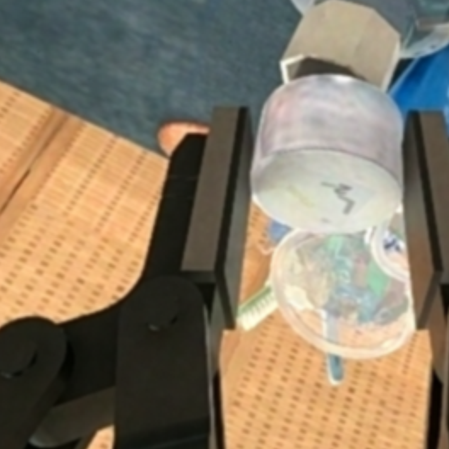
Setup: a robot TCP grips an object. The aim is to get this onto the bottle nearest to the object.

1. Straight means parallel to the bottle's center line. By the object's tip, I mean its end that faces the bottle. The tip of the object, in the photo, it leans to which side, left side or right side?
left
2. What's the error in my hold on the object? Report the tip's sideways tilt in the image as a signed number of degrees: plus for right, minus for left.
-13°
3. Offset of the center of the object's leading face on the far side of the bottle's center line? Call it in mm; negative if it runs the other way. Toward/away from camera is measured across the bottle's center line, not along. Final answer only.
-4.0
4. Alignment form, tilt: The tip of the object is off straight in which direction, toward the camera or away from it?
The tip is off straight by 13° away from the camera.
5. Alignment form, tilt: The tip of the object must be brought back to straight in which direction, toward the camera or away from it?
The tip must be brought back 13° toward the camera.
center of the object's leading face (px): (332, 119)
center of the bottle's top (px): (328, 88)
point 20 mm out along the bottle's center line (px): (299, 156)
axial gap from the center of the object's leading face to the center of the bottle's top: 9.8 mm
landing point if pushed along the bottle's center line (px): (346, 86)
